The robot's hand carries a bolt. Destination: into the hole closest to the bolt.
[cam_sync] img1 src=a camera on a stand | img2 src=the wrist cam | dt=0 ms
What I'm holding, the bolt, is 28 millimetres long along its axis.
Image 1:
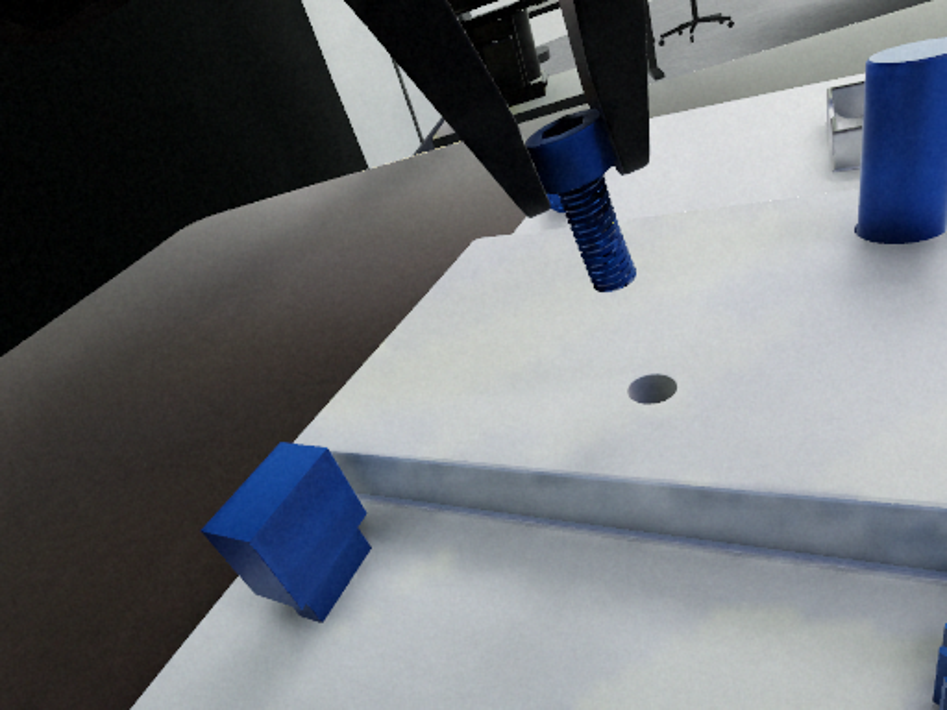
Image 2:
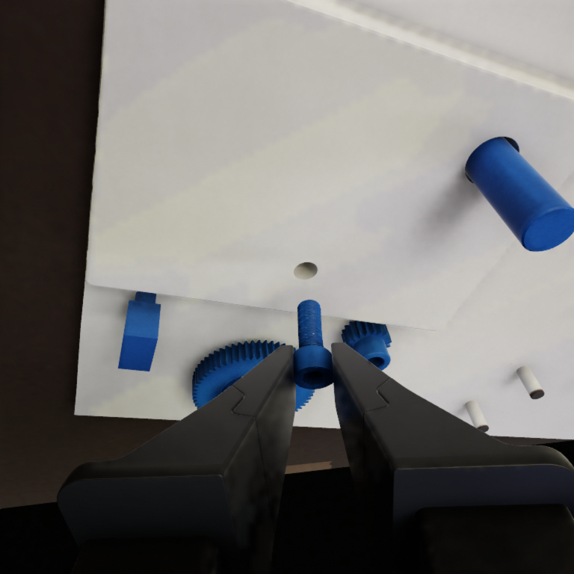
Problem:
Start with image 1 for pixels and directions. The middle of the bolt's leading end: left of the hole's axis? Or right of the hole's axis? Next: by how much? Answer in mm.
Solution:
Left, 2.6 mm
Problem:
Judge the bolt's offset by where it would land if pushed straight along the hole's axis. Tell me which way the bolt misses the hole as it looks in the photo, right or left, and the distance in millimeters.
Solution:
Left, 2.6 millimeters
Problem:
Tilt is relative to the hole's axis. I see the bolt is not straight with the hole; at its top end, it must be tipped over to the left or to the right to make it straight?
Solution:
It must be tipped to the right.
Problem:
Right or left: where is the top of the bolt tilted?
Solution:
left
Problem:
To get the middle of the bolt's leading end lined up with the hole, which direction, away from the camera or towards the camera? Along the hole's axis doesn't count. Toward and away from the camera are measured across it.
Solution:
Towards
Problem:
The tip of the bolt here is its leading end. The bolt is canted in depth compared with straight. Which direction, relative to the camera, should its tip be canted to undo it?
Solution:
Toward the camera
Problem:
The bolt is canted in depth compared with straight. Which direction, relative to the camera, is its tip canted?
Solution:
Away from the camera
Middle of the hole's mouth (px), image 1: [651, 388]
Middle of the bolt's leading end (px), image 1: [615, 281]
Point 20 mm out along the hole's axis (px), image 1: [634, 296]
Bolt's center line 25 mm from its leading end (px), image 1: [567, 146]
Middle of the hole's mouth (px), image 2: [305, 271]
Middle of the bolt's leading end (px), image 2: [309, 307]
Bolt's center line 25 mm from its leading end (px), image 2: [313, 370]
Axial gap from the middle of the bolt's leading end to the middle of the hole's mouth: 21.6 mm
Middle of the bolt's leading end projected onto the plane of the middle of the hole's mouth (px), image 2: [299, 264]
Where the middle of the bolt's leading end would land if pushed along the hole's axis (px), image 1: [635, 379]
